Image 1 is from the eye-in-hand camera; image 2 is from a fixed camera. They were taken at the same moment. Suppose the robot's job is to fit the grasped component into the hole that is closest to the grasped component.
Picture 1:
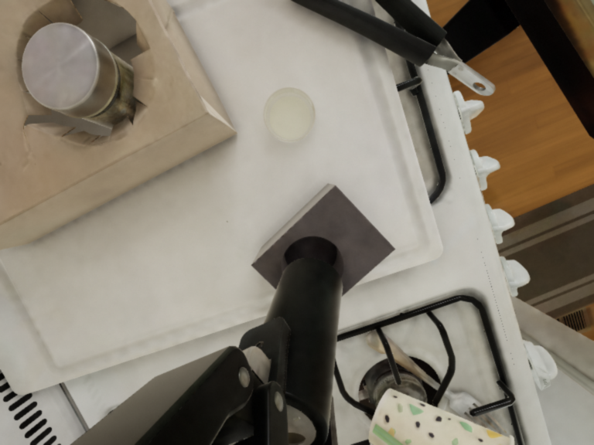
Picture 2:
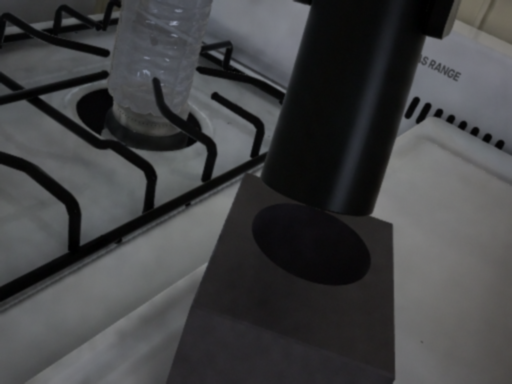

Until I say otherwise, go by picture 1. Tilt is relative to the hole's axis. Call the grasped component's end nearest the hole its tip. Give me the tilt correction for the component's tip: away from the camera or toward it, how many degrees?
Away from the camera, 14°
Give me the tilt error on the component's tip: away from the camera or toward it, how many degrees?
Toward the camera, 14°
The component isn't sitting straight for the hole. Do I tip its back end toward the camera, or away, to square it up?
Toward
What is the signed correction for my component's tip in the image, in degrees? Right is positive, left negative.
-12°
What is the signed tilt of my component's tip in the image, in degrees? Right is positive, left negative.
12°
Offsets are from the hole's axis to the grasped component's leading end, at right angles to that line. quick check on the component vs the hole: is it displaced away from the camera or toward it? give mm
away from the camera, 7.0 mm
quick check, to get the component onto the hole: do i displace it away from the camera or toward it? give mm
toward the camera, 7.0 mm
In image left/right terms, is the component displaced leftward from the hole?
Yes
